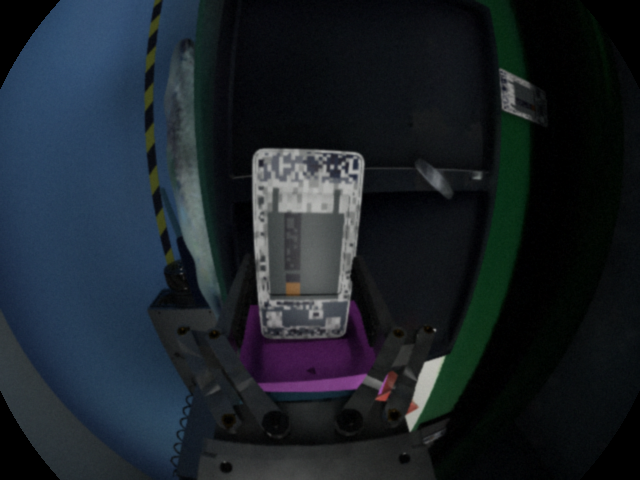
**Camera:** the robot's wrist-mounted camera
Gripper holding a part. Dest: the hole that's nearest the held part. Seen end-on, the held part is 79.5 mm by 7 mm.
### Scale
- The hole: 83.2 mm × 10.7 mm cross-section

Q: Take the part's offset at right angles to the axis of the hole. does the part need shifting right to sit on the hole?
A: yes
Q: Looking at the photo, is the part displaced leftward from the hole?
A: Yes
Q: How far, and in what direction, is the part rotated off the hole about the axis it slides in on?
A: 3 degrees clockwise
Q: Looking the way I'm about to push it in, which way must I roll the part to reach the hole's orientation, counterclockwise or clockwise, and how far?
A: Counterclockwise, 3°.
